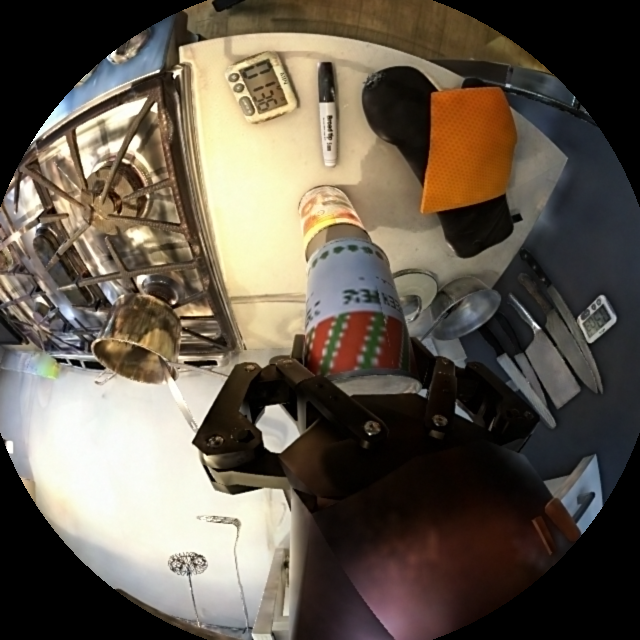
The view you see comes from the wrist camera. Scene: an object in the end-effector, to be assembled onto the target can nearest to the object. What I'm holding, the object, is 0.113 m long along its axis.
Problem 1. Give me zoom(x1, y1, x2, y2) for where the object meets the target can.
zoom(190, 160, 510, 480)
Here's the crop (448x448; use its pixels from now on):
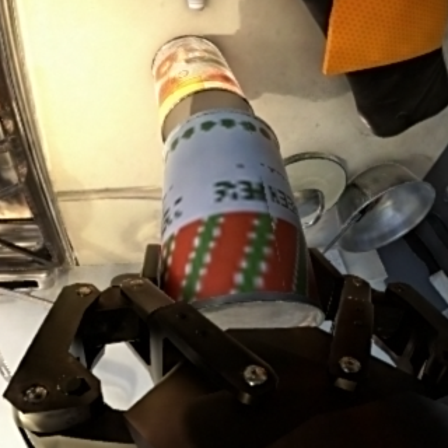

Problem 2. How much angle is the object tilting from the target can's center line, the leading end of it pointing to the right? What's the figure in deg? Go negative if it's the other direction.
7

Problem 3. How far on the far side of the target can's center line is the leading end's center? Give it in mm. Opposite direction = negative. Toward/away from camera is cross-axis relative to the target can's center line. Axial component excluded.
-16.1

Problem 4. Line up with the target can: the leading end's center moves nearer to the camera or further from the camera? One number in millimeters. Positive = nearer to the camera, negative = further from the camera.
-16.1

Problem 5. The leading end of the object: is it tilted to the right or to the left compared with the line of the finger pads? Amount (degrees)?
0°

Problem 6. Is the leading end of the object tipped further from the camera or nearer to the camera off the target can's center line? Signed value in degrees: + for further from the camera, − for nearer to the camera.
3

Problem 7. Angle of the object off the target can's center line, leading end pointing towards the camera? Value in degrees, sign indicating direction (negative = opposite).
-3
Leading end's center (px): x=221, y=156
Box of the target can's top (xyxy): [160, 88, 255, 164]
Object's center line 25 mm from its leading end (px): x=225, y=185
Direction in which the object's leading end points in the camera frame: [0.00, -0.80, 0.60]
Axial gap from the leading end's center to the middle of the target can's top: 48.9 mm
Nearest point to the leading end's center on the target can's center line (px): x=223, y=174
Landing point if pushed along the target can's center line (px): x=207, y=113
